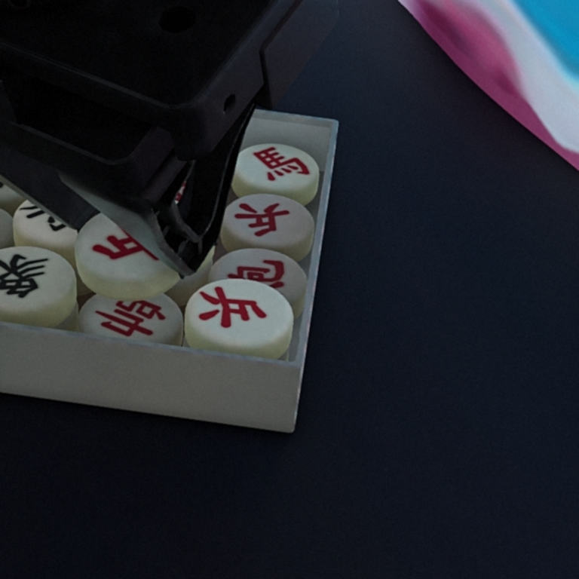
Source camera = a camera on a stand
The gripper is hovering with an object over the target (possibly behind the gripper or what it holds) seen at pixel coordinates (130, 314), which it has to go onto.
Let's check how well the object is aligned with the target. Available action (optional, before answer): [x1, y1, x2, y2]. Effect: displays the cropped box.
[20, 200, 220, 400]
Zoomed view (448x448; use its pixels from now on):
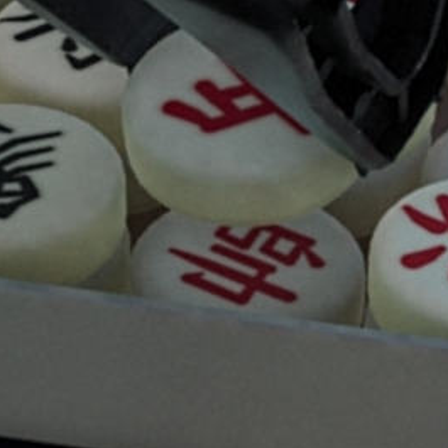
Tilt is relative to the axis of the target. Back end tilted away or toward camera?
toward
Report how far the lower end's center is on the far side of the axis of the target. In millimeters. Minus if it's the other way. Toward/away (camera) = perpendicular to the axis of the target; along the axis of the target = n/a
0.0
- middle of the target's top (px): x=247, y=257
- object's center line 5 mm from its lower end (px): x=248, y=114
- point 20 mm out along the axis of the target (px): x=249, y=114
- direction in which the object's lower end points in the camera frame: [-0.02, 0.71, 0.71]
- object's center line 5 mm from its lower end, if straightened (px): x=252, y=111
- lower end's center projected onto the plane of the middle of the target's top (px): x=250, y=257
